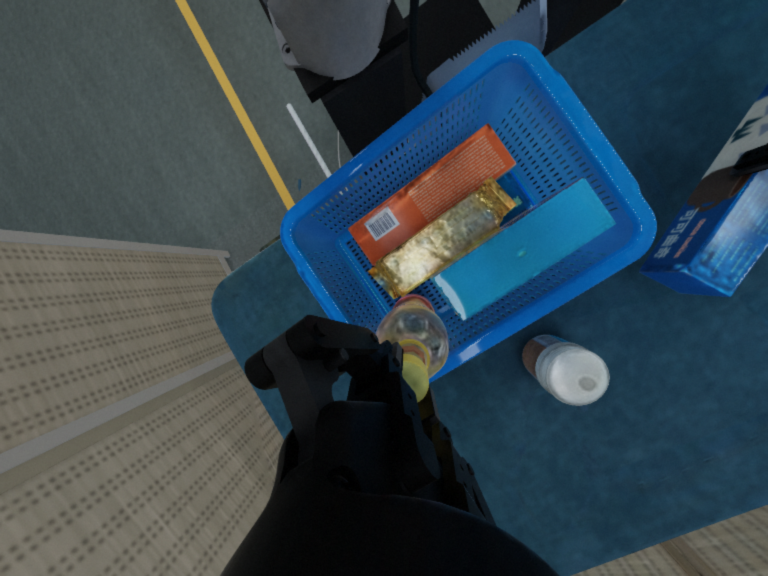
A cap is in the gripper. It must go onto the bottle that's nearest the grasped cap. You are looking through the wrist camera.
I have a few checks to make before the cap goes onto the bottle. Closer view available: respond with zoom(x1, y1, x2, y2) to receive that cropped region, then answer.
zoom(360, 320, 460, 420)
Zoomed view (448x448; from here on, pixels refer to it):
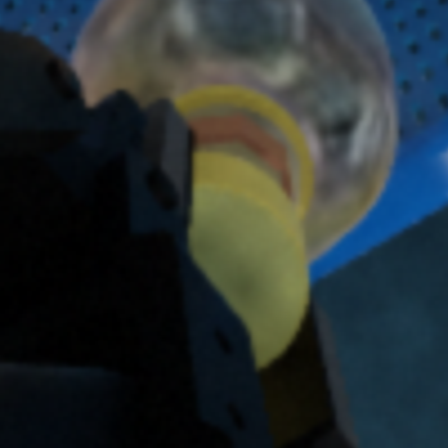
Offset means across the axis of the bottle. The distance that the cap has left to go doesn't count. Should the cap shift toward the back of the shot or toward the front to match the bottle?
Toward the front
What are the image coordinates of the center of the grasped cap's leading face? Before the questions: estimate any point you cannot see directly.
[206, 242]
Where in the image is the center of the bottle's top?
[223, 203]
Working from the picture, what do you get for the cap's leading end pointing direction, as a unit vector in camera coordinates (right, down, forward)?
[0.13, -0.11, 0.99]
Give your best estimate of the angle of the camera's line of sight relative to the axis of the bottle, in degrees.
21.6°
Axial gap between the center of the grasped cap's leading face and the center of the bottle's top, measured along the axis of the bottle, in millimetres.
12 mm
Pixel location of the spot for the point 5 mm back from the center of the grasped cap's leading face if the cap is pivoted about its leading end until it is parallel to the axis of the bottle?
[204, 256]
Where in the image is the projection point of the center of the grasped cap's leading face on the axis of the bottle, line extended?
[221, 233]
